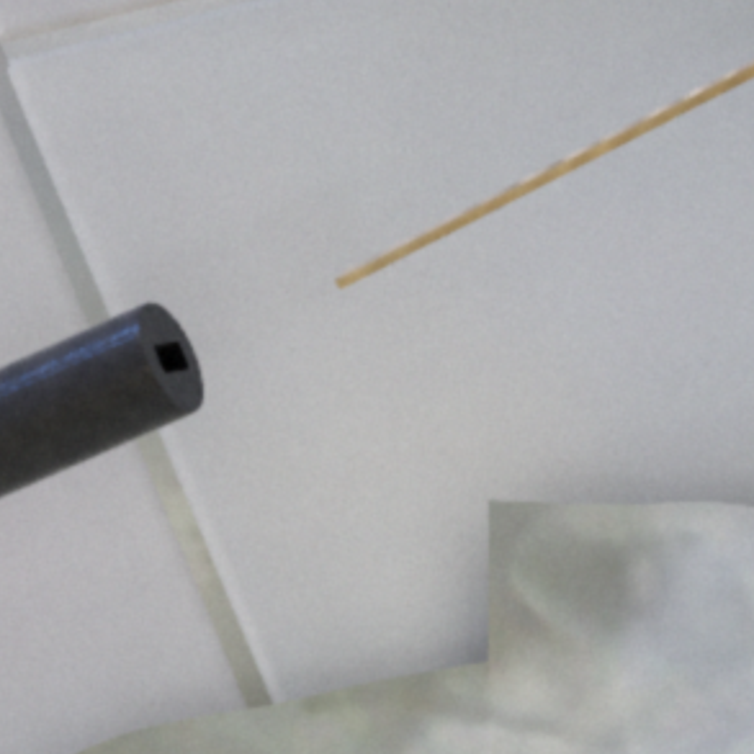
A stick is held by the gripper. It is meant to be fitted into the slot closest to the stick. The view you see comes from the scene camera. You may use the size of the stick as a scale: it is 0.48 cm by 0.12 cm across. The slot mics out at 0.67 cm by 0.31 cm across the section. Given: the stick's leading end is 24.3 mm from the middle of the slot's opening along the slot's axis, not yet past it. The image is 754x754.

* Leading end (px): [342, 280]
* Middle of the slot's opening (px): [171, 357]
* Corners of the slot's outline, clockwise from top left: [153, 345], [178, 341], [189, 369], [164, 373]
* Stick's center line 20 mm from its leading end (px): [504, 196]
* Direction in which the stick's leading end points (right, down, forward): [-0.84, 0.42, 0.34]
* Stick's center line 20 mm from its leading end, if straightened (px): [511, 205]
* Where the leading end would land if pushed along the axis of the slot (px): [141, 369]
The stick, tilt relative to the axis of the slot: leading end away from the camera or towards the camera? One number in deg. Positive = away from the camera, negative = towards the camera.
2
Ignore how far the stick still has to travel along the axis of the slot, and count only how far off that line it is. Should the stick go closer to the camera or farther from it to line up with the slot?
Farther
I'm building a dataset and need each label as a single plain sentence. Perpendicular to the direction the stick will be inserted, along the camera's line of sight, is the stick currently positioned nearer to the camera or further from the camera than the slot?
It is positioned nearer to the camera.
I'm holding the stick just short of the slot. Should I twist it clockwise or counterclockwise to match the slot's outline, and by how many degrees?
Clockwise, 13 degrees.
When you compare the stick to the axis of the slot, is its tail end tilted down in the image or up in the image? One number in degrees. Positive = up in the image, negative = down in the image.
3
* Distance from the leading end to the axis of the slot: 8.5 mm
